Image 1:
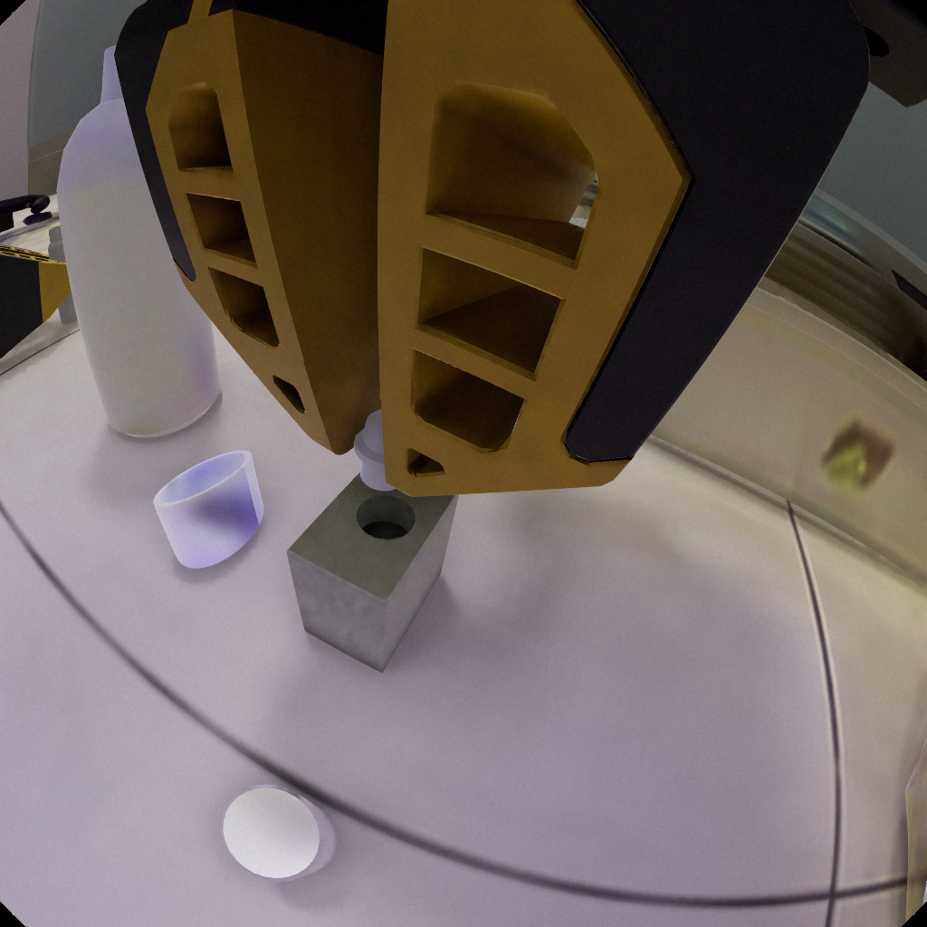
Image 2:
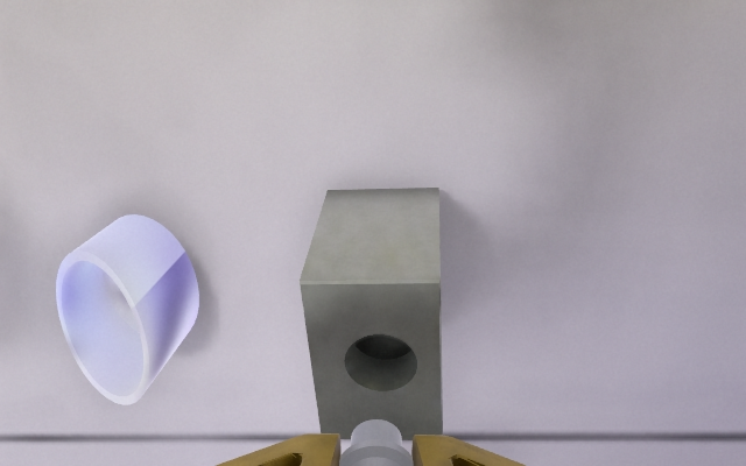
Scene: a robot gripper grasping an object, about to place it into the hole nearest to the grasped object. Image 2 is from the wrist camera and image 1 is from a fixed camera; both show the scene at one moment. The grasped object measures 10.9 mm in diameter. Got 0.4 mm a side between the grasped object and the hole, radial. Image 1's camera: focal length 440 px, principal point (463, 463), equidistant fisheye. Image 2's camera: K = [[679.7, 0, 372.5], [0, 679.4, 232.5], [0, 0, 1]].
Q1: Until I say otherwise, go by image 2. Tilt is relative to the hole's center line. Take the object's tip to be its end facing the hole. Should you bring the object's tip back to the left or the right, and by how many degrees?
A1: The right, 4°

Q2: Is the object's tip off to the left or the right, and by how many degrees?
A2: The left, 4°

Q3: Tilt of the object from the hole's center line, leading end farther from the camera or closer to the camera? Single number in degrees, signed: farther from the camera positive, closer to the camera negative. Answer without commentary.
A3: 4

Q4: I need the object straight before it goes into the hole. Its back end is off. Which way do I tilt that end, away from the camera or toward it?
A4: Away from the camera.

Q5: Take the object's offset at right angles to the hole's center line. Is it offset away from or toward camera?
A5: Away

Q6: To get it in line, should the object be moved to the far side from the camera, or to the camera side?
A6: To the camera side, 3 mm.
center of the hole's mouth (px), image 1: (385, 516)
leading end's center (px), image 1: (381, 476)
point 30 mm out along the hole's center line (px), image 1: (397, 384)
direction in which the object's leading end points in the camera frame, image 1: [-0.26, 0.76, 0.59]
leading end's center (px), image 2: (376, 439)
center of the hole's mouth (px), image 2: (380, 363)
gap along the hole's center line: 0.013 m
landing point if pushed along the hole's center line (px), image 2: (382, 378)
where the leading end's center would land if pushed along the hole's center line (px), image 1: (378, 526)

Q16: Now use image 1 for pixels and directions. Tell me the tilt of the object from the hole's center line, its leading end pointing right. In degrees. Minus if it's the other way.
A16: -5
